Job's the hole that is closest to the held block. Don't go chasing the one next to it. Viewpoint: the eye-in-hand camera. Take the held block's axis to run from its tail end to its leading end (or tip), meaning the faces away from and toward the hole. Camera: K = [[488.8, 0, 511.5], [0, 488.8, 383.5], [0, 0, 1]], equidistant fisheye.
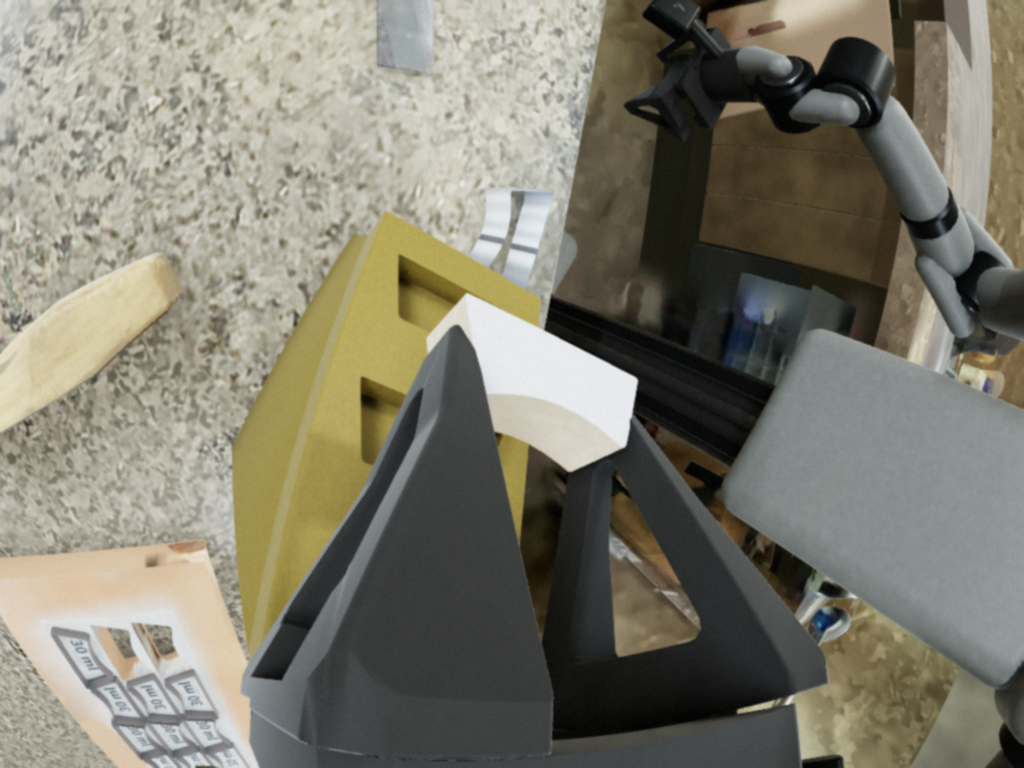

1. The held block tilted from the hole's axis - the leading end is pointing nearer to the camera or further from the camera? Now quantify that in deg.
0°
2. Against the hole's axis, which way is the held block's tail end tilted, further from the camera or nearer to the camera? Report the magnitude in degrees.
0°
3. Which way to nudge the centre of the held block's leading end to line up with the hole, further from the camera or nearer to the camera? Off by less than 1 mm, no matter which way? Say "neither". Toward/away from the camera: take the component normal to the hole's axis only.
Further
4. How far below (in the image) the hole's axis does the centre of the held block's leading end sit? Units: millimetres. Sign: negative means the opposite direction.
2.4
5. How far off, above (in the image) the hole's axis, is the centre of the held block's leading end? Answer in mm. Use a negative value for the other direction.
-2.4
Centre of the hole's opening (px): [429, 443]
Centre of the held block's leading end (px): [512, 412]
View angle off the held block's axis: 43°
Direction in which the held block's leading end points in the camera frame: [-0.56, 0.42, 0.71]
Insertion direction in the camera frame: [-0.61, 0.34, 0.71]
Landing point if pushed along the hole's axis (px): [424, 454]
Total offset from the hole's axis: 4.1 mm
